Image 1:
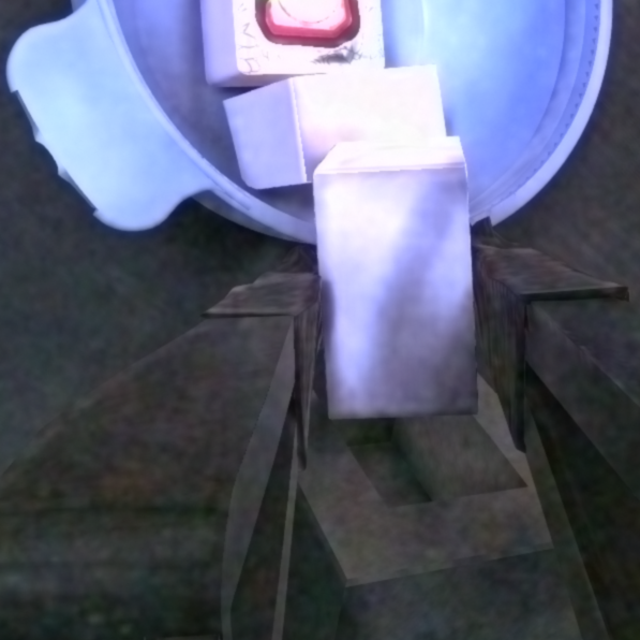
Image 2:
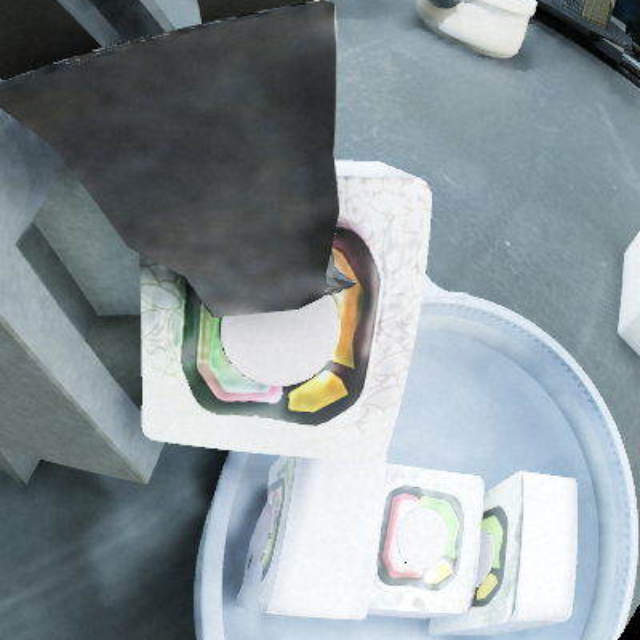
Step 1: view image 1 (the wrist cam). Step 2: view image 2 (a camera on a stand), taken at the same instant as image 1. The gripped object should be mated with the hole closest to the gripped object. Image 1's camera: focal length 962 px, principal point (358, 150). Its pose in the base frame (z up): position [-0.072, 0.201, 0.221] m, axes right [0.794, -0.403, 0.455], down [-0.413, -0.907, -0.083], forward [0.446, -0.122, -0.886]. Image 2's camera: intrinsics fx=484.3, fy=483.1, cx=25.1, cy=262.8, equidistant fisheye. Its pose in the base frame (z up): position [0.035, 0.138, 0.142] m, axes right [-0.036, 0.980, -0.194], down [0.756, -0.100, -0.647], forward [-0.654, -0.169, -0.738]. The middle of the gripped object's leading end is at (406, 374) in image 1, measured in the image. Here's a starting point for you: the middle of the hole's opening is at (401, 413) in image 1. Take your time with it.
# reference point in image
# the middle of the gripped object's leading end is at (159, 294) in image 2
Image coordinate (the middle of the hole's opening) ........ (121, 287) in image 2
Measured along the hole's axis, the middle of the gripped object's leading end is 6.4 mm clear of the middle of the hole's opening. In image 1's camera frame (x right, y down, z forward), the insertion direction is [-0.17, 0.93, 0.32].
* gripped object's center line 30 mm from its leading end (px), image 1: (396, 194)
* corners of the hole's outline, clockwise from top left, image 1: (290, 351), (413, 342), (530, 486), (385, 508)
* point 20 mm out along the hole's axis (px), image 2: (238, 279)
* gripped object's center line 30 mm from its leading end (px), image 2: (353, 304)
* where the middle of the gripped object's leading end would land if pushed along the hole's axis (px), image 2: (124, 296)
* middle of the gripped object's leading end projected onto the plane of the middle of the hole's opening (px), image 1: (399, 407)
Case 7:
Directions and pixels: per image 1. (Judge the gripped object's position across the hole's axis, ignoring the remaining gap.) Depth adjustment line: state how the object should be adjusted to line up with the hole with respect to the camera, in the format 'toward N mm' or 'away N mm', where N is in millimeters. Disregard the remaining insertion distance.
toward 2 mm
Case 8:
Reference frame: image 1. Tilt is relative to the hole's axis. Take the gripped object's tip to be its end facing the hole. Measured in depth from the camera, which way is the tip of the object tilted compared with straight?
Toward the camera
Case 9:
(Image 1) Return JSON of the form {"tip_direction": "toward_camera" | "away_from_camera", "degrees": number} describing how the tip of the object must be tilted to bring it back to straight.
{"tip_direction": "away_from_camera", "degrees": 10}
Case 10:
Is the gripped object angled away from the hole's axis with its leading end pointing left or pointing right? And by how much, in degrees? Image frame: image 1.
right, 15°
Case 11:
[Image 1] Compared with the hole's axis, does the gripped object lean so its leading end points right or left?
right
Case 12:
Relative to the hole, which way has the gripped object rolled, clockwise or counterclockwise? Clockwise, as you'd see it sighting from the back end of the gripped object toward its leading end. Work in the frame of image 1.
clockwise
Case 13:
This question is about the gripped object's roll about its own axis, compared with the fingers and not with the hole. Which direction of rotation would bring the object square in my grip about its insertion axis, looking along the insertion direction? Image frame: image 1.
Counterclockwise
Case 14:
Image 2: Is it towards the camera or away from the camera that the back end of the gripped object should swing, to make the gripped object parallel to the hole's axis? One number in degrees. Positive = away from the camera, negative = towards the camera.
-17
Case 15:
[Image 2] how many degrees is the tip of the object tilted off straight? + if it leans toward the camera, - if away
+17°
